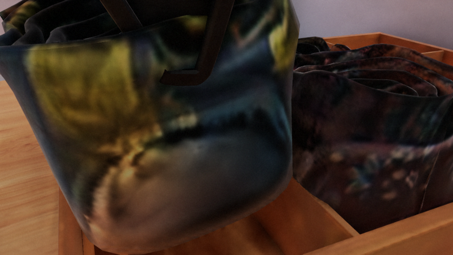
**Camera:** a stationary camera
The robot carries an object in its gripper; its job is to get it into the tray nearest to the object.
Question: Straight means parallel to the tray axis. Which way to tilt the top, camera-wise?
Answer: Away from the camera.

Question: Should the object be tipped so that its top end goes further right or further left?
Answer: right

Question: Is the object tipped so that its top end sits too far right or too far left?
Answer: left

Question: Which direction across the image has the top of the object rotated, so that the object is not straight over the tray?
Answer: Left

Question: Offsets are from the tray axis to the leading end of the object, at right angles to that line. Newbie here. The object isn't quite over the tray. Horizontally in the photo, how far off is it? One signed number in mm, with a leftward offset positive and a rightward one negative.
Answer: +5.8 mm

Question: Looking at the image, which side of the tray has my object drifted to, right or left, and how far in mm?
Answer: Left, 5.8 mm

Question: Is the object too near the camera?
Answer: No

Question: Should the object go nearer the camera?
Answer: Yes
